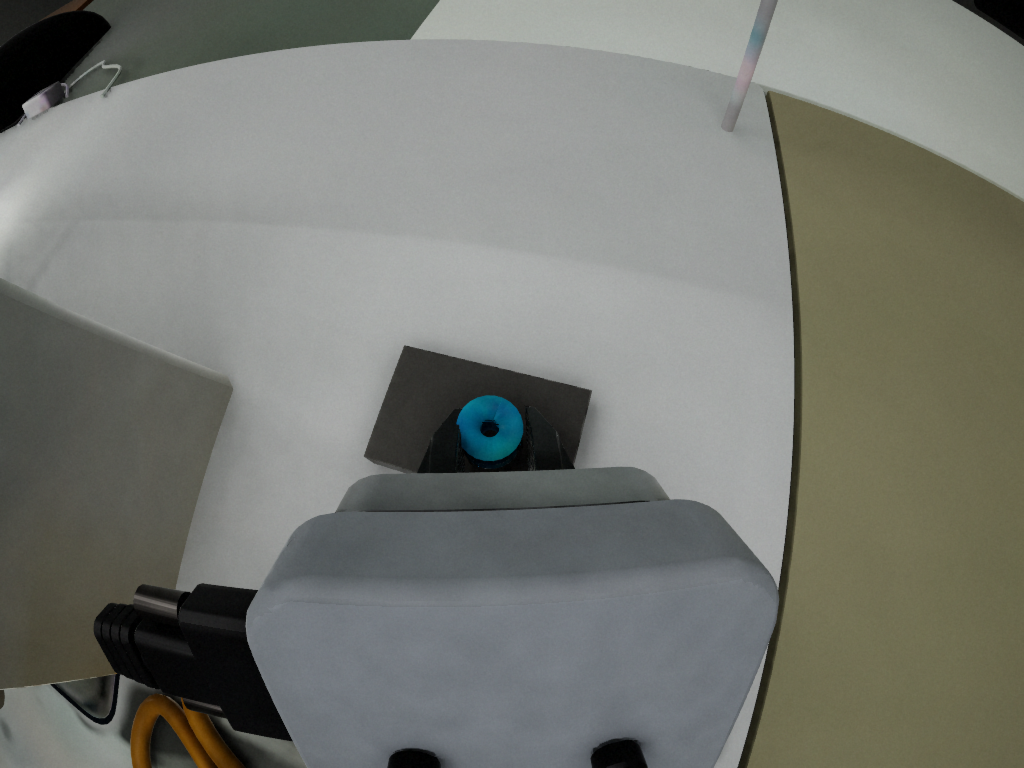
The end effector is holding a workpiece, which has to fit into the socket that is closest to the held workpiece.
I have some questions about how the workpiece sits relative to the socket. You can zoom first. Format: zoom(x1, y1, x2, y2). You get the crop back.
zoom(440, 380, 550, 490)
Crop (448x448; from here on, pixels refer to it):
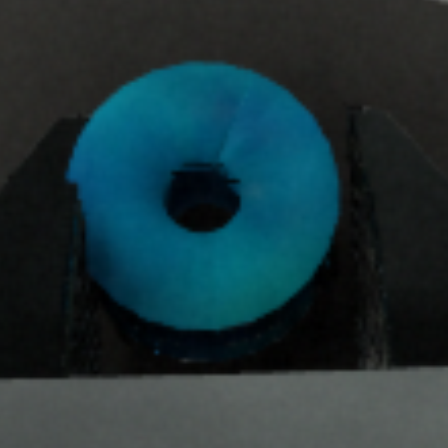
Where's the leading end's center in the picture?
[206, 239]
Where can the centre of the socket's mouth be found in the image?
[217, 264]
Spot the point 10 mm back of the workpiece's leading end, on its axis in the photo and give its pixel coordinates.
[203, 212]
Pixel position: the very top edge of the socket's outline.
[218, 146]
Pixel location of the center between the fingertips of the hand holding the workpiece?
[202, 128]
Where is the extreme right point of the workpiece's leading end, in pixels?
[331, 239]
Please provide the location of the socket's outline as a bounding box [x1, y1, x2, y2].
[96, 147, 339, 383]
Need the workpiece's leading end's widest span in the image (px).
249
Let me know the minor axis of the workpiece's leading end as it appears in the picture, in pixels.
242
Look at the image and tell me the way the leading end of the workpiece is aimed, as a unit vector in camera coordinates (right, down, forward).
[-0.02, 0.31, 0.95]
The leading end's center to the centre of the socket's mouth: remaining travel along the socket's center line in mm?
Hard to tell from nearly end-on: probably 2 to 21 mm. A side view would settle it.
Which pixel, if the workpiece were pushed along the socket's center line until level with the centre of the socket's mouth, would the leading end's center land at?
[215, 265]
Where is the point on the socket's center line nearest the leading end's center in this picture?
[207, 237]
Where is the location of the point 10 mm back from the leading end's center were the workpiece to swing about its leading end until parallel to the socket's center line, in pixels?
[194, 207]
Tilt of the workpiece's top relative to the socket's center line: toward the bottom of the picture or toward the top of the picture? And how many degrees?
2° down
